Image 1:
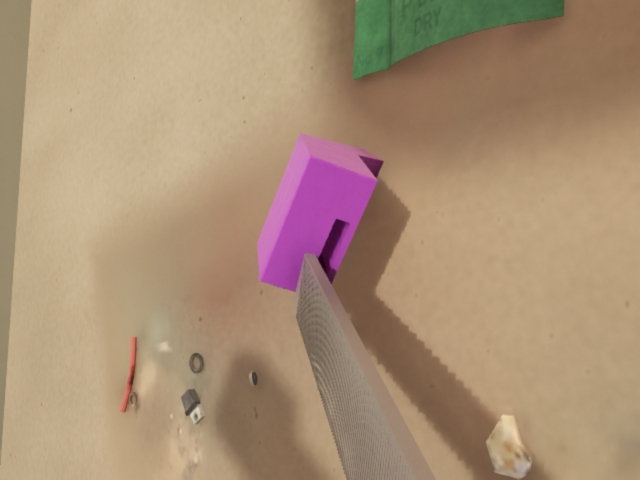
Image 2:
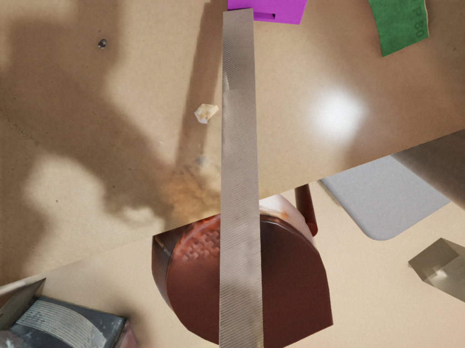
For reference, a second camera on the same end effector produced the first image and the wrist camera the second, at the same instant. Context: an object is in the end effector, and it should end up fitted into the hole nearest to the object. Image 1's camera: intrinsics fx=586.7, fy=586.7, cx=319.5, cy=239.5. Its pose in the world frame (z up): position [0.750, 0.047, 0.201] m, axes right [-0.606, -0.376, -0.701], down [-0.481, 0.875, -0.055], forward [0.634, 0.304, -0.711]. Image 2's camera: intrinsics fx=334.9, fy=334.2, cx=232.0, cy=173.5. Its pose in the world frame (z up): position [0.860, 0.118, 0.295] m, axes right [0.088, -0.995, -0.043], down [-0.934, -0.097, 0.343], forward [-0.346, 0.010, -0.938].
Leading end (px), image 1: (303, 278)
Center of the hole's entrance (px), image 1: (331, 247)
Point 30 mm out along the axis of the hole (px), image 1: (344, 283)
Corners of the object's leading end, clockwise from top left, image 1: (304, 252), (315, 254), (302, 303), (292, 301)
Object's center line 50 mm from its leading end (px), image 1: (330, 339)
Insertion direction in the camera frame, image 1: [-0.13, -0.37, 0.92]
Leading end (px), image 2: (238, 10)
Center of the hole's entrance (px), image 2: (258, 15)
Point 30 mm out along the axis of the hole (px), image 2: (255, 54)
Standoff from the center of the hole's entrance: 3 mm
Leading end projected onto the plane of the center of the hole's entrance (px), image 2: (238, 7)
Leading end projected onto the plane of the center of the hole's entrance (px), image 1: (302, 275)
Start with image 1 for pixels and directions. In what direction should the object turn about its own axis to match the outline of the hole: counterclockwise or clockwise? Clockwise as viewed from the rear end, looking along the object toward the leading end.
Clockwise
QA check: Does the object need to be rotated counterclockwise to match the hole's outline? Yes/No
No
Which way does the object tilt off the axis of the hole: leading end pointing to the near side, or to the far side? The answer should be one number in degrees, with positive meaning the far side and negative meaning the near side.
4
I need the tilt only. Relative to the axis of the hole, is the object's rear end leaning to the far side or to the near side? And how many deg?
Near side, 4°
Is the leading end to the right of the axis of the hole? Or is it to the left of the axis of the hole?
Left
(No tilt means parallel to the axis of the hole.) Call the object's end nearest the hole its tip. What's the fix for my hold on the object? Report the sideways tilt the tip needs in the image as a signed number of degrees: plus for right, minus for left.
4°
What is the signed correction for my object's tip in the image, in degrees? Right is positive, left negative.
4°
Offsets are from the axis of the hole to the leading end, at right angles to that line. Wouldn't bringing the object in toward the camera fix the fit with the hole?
Yes
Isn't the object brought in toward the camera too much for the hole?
No
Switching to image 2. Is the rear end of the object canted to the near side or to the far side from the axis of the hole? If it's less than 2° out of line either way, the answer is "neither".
neither
